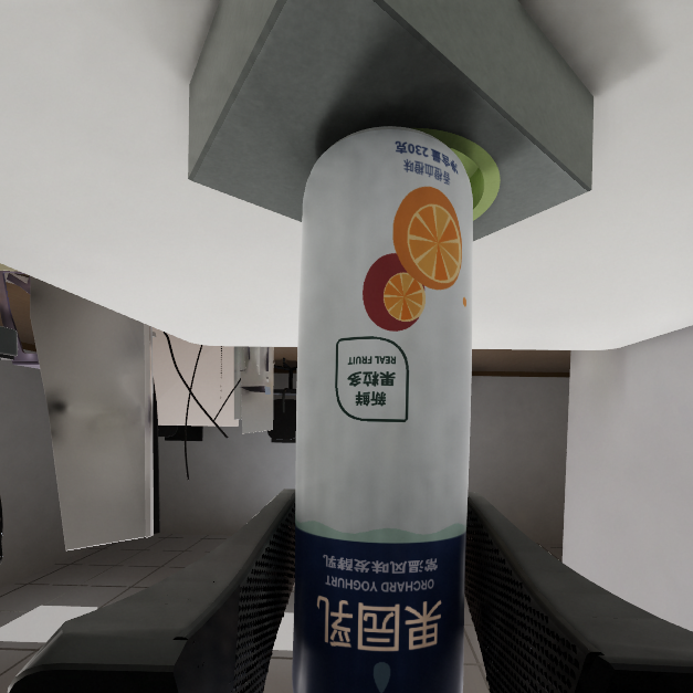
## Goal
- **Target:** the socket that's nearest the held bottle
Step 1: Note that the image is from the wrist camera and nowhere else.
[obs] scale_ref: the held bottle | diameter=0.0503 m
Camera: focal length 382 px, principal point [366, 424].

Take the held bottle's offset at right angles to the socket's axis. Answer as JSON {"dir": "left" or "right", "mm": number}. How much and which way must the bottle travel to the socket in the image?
{"dir": "right", "mm": 5.5}

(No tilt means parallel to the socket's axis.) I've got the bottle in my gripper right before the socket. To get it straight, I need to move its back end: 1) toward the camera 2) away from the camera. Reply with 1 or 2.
2

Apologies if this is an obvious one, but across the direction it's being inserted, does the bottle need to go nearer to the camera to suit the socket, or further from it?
further
